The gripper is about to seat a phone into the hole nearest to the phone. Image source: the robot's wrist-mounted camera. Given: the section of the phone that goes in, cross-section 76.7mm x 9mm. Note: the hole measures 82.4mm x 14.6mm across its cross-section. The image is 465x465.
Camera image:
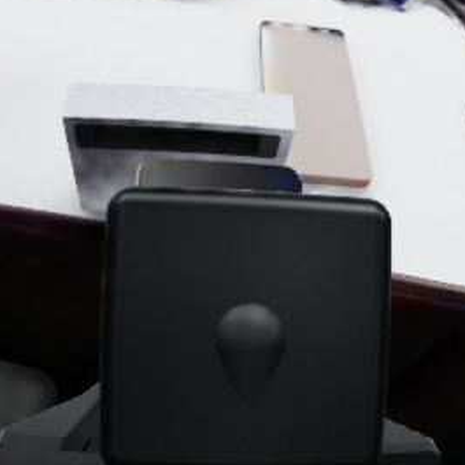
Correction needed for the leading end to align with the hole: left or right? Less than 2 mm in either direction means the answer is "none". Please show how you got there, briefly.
Leading end at (220, 165), hole at (176, 140)
Gap along the axis ≈ 15.5 mm
Pushed straight in, it lands at (220, 141)
Its miss has a component of 44.4 px right
Scale that way ≈ 2.05 px/mm
Offset = 44.4 / 2.05 = 21.7 mm
Answer: left

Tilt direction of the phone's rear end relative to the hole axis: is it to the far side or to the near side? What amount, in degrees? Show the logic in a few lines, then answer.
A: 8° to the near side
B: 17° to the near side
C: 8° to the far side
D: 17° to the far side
If it were straight, the phone would be seen about 50° from end-on
It's seen about 58° from end-on
Its rear end leans 58 - 50 = 8° to the far side, so its leading end points to the near side
Answer: C

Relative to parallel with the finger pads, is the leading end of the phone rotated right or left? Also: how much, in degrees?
Unclear from this view: probably between 4° left and 25° right. I'd look again from closer, or from another side.

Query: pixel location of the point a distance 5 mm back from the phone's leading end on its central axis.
(220, 174)

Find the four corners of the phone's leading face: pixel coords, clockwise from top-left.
(143, 155), (297, 165), (294, 175), (144, 166)

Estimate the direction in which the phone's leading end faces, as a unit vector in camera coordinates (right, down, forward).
[0.02, -0.94, 0.34]

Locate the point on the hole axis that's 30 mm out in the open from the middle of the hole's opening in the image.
(172, 188)

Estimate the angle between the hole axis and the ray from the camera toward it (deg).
48°

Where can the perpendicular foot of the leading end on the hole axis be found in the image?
(174, 164)

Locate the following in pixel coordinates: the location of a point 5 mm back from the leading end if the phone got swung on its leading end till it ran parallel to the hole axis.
(220, 173)
